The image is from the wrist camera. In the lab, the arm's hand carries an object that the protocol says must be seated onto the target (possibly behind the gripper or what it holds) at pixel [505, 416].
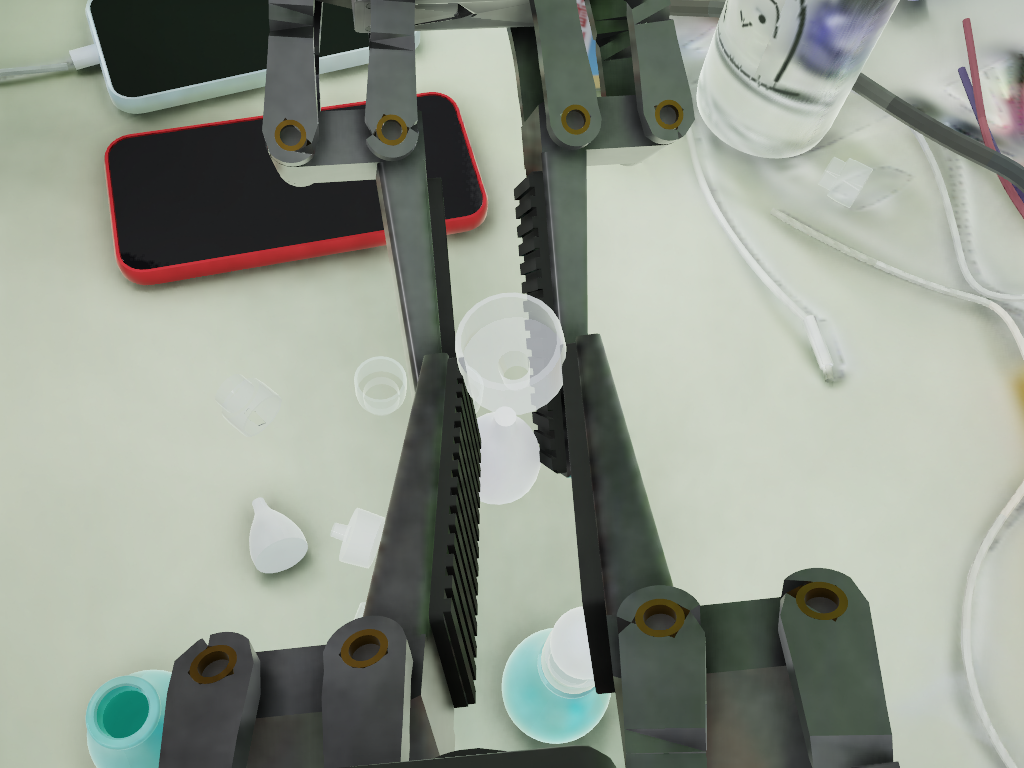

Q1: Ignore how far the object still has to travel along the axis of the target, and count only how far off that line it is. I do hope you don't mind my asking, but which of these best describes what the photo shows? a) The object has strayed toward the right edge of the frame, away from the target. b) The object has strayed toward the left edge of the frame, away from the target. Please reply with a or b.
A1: a
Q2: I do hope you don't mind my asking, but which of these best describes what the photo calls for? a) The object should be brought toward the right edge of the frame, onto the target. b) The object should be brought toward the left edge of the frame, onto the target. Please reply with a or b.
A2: b
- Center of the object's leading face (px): (516, 378)
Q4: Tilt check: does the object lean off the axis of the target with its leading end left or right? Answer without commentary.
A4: Right
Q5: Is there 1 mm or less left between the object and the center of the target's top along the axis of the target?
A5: No
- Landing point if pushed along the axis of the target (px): (508, 417)
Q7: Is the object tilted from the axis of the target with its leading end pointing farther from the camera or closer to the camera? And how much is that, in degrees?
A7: Farther, 6 degrees
